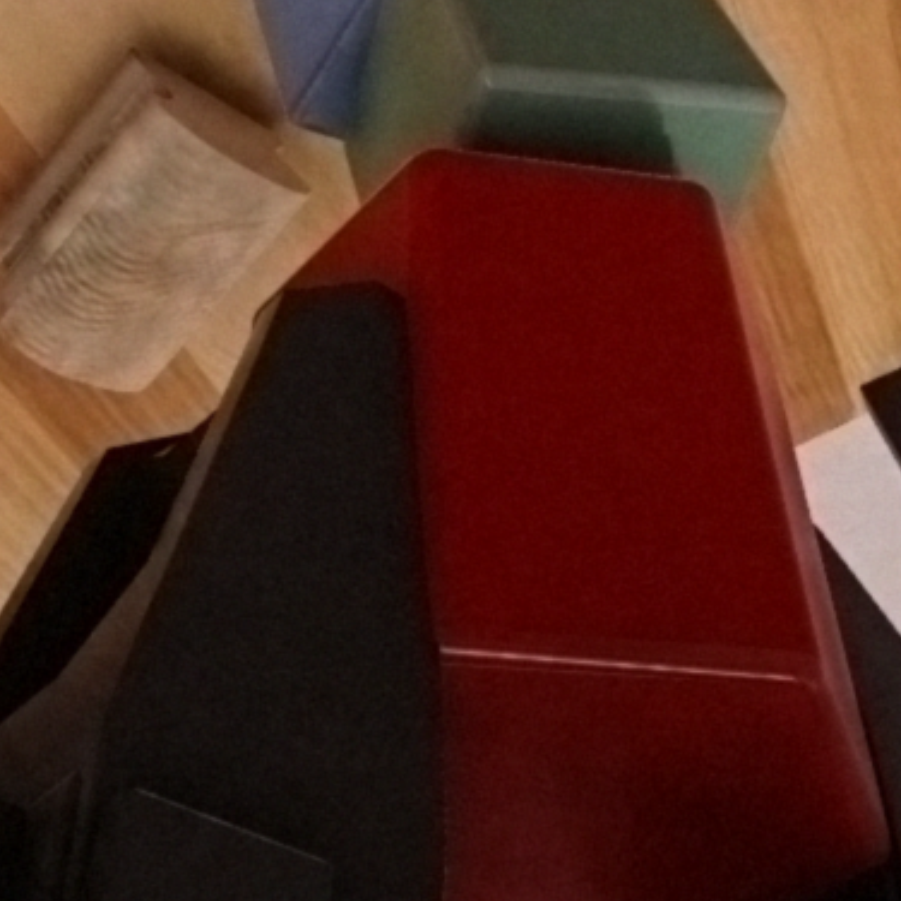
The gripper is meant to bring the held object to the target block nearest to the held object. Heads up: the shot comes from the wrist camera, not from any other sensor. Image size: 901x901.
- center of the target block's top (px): [594, 223]
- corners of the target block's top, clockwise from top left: [478, 72], [799, 103], [690, 348], [391, 343]
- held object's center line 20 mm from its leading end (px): [529, 553]
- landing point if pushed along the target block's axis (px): [493, 251]
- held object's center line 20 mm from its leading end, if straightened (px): [592, 542]

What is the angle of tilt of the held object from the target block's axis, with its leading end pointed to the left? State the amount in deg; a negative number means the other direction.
-12

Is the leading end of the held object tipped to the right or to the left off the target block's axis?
right
